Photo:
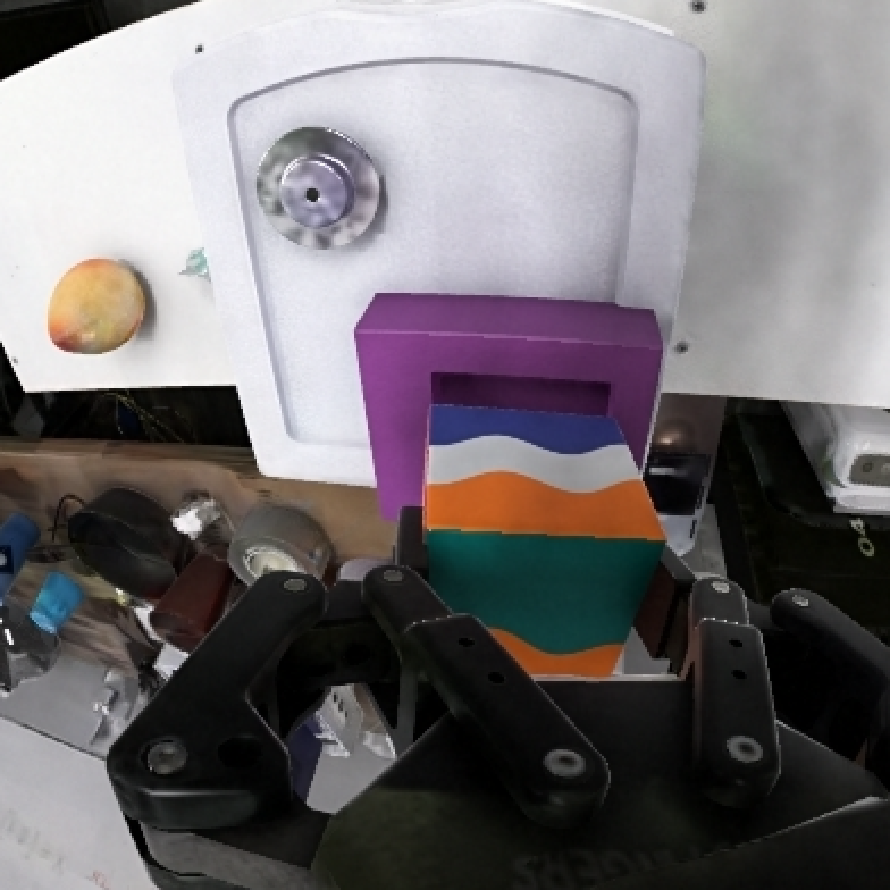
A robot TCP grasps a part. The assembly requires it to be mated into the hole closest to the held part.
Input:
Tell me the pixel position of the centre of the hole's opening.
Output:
(520, 450)
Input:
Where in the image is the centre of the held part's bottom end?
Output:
(512, 486)
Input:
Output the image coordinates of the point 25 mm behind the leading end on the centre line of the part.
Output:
(519, 537)
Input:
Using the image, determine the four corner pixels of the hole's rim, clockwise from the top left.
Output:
(430, 371), (617, 383), (596, 518), (439, 505)
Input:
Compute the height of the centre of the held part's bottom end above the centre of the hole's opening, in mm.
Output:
27.4
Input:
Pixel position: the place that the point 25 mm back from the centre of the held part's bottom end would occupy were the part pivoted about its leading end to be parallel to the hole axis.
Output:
(504, 543)
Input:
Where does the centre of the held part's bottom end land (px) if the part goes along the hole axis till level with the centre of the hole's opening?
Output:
(518, 434)
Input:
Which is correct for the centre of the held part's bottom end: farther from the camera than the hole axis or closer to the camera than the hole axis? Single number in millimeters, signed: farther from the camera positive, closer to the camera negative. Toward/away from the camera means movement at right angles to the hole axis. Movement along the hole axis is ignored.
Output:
-7.0
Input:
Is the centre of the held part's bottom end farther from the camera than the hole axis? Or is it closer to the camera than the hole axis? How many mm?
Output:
7.0 mm closer
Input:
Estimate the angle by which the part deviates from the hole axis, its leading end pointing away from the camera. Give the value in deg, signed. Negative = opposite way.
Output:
+7
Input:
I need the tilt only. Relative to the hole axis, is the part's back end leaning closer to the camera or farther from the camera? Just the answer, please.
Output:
Closer
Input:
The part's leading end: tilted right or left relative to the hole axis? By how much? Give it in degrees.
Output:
10 degrees left
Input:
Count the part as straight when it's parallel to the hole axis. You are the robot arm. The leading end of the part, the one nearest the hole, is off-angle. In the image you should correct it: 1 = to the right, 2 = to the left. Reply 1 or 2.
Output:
1
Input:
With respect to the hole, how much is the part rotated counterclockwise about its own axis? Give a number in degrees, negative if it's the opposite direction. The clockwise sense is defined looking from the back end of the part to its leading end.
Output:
-6
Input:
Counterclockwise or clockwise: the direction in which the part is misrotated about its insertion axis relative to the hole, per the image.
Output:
clockwise
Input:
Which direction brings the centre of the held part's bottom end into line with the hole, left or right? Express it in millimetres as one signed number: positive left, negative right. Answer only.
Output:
-1.3
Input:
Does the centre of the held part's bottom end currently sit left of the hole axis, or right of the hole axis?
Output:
Left
